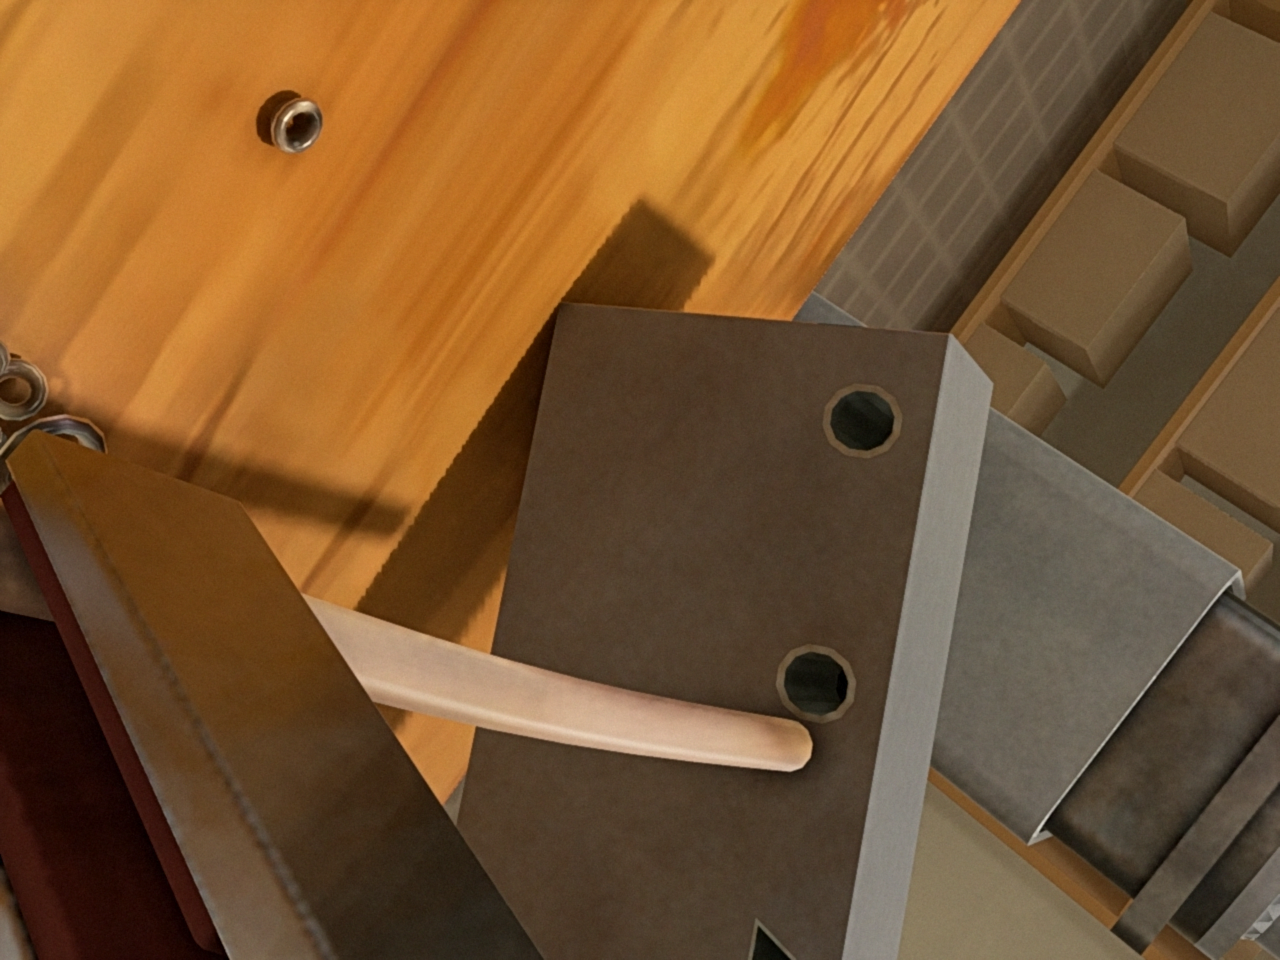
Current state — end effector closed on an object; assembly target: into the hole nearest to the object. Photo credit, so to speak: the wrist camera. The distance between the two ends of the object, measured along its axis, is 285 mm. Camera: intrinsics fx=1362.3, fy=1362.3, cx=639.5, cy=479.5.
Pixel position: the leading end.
(789, 745)
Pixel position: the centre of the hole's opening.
(815, 683)
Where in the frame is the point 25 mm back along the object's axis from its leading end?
(724, 736)
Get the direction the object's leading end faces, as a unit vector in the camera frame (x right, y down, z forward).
[0.50, 0.22, 0.84]
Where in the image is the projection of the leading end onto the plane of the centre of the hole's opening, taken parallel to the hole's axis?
(796, 745)
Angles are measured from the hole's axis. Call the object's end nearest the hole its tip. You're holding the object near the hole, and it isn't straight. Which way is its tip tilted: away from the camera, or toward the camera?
toward
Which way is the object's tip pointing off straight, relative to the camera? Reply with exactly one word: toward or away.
toward
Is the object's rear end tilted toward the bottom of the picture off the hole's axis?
no
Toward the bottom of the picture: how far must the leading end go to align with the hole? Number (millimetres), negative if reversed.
-10.7
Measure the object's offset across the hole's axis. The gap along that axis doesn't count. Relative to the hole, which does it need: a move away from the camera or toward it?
toward
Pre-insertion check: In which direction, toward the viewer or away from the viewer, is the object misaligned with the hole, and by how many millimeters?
Away from the viewer, 3.4 mm
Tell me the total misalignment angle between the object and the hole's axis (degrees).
6.1°
